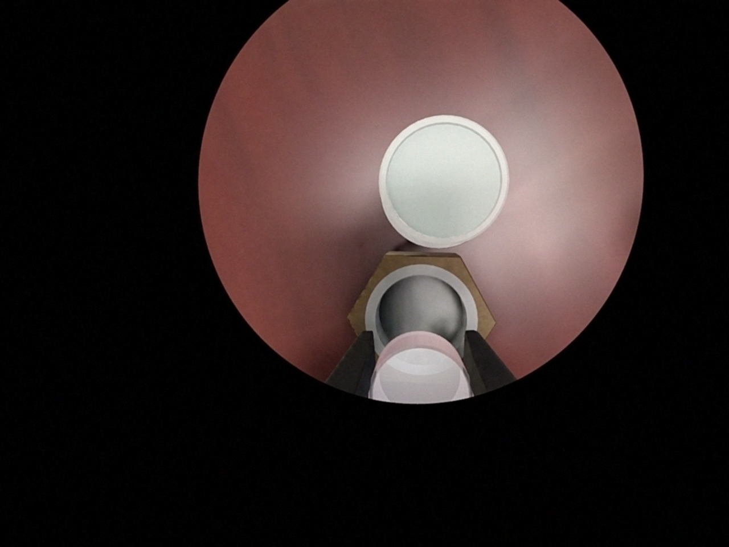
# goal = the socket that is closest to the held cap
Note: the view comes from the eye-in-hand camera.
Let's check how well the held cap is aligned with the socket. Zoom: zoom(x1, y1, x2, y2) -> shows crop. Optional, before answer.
zoom(260, 260, 530, 530)
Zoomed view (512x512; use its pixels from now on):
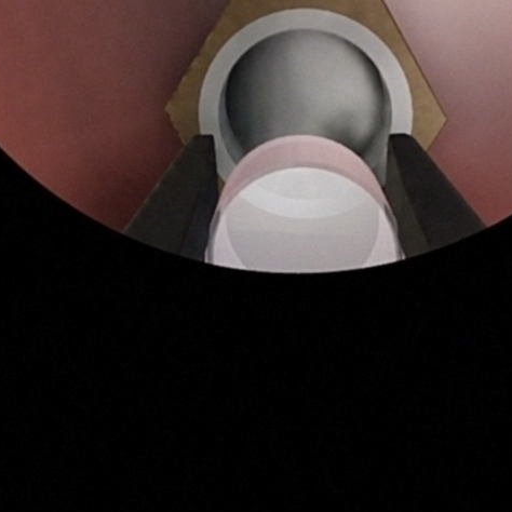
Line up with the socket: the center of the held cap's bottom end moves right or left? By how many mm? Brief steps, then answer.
Leading end at [301, 217], socket at [304, 114]
Gap along the axis ≈ 9.4 mm
Pushed straight in, it lands at [301, 201]
Its miss has a component of 1.7 px left
Scale that way ≈ 6.3 px/mm
Offset = 1.7 / 6.3 = 0.3 mm
Final answer: 0.3 mm right
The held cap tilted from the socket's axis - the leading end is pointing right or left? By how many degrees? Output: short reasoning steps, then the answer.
Leading end at [301, 217]
20 mm back along its center line: [303, 251]
If it were straight, that would be at [302, 259]
The difference has a component of 1.4 px right
At about 7.7 px/mm, that's 1.4 / 7.7 = 0.2 mm
Its tail end leans asin(0.2 / 20) = 1° that way, so its leading end points left
Final answer: 1 degree left
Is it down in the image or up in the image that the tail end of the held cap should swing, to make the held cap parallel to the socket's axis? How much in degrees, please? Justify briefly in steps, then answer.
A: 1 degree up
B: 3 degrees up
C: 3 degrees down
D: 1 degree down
Leading end at [301, 217]
20 mm back along its center line: [303, 251]
If it were straight, that would be at [302, 259]
The difference has a component of 8.2 px up in the image
At about 7.48 px/mm, that's 8.2 / 7.48 = 1.1 mm
Its tail end leans asin(1.1 / 20) = 3° that way, so its leading end points down in the image
Final answer: C
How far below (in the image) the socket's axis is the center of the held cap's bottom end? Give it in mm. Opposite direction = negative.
+14.0
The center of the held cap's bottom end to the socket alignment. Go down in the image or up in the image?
Up
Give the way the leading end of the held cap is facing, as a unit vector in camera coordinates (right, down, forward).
[0.09, -0.03, 1.00]
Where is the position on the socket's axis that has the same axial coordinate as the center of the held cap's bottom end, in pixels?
[304, 125]
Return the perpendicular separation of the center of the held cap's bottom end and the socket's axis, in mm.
14.0
